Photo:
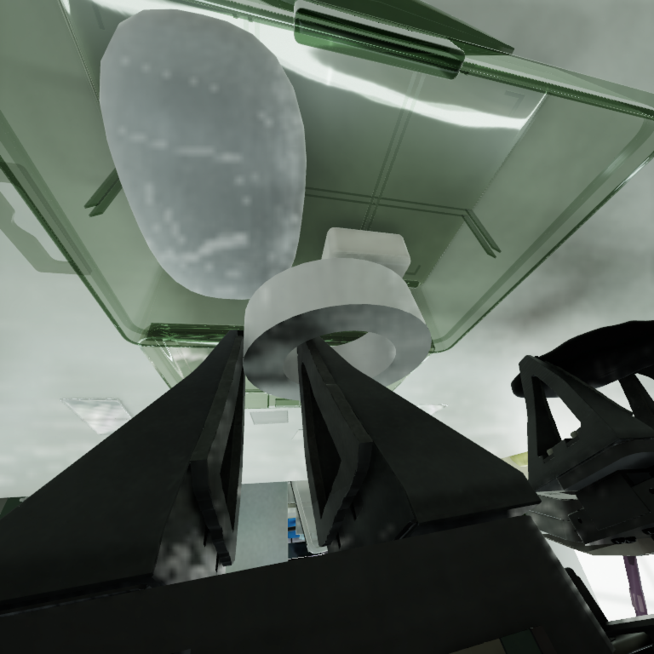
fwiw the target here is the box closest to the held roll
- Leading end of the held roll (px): [331, 320]
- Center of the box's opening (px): [326, 267]
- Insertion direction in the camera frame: [-0.08, -0.82, 0.56]
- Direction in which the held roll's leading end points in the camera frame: [-0.15, -0.77, 0.62]
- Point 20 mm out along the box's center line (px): [331, 313]
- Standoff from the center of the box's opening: 5 mm
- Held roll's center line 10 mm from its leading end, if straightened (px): [333, 340]
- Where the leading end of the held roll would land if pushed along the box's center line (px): [330, 310]
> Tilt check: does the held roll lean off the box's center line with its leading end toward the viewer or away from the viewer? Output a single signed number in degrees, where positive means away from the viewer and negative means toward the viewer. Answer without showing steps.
4
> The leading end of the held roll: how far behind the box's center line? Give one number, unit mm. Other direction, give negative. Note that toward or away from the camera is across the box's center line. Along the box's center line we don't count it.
24
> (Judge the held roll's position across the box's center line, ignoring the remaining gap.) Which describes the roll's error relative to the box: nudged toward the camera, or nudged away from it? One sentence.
It's nudged away from the camera.
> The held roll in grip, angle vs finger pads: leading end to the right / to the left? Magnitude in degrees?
0°
